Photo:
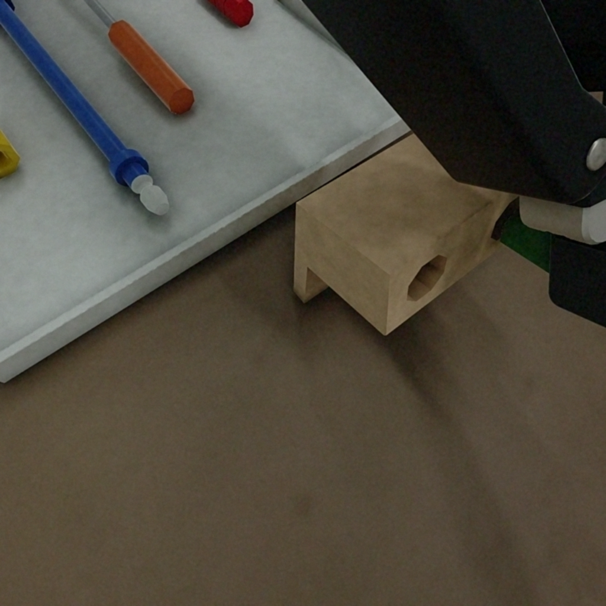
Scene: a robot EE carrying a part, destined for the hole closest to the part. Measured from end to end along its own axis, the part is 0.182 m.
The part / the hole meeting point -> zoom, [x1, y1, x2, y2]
[470, 170, 580, 280]
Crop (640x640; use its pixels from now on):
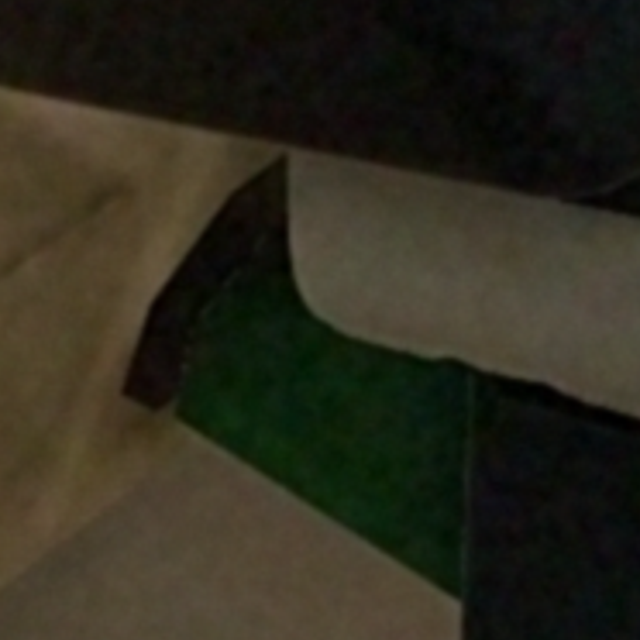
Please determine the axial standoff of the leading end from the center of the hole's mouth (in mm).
2.2
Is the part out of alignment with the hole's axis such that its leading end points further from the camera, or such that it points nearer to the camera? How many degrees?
12 degrees further
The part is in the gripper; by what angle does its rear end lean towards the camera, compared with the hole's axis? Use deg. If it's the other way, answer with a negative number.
12
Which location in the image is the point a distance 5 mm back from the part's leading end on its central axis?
(357, 362)
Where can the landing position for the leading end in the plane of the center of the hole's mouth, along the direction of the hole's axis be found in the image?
(245, 299)
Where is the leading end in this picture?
(281, 318)
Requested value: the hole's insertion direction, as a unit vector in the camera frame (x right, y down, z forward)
[-0.60, -0.59, 0.54]
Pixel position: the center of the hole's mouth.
(230, 278)
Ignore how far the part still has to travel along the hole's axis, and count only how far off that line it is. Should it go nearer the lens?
Yes
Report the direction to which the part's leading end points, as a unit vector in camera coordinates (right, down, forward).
[-0.43, -0.60, 0.68]
